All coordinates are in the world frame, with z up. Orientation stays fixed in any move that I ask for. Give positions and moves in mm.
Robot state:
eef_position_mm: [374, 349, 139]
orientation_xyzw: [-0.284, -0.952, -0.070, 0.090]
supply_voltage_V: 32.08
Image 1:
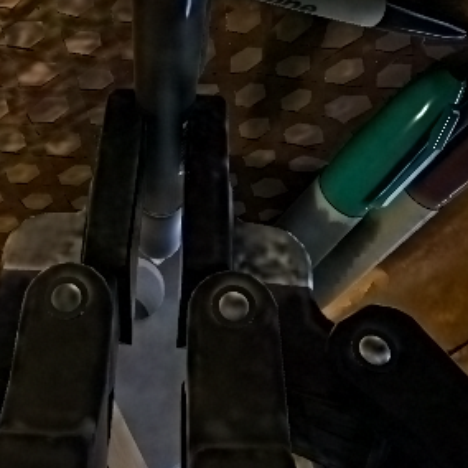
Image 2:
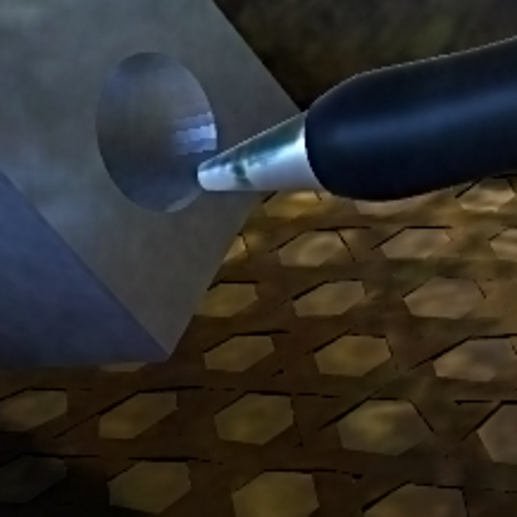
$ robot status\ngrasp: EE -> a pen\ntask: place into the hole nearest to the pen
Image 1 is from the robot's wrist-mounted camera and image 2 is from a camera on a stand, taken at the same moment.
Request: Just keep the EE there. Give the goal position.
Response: [374, 349, 139]
